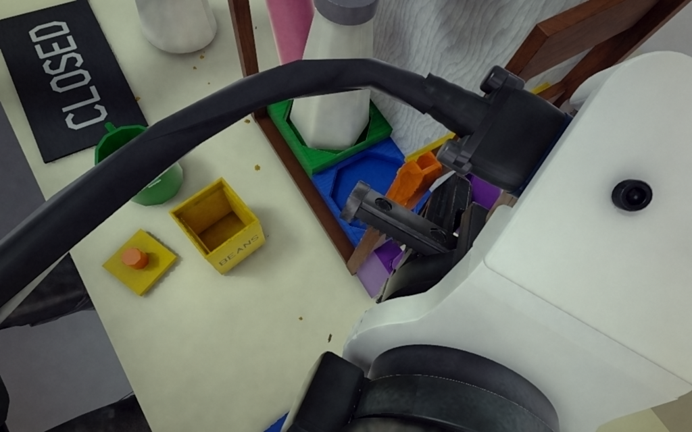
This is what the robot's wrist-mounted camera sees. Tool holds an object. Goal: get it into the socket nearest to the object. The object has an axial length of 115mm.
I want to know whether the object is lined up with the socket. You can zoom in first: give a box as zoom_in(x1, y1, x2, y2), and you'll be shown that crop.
zoom_in(320, 210, 420, 310)
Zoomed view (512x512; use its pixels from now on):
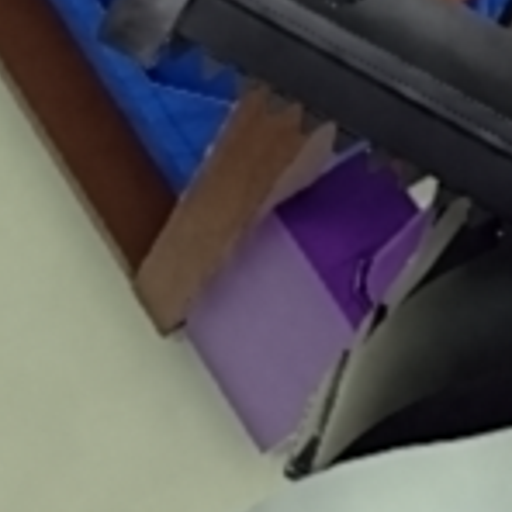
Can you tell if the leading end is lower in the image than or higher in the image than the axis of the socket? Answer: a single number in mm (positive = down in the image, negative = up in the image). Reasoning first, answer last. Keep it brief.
Leading end at (389, 290), socket at (397, 283)
Gap along the axis ≈ 4.8 mm
Pushed straight in, it lands at (381, 297)
Its miss has a component of 14.6 px down in the image
Scale that way ≈ 6.61 px/mm
Offset = 14.6 / 6.61 = 2.2 mm
=> 2.2
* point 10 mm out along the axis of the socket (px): (415, 268)
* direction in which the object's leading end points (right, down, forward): [-0.23, 0.46, 0.86]
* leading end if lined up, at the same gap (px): (406, 276)
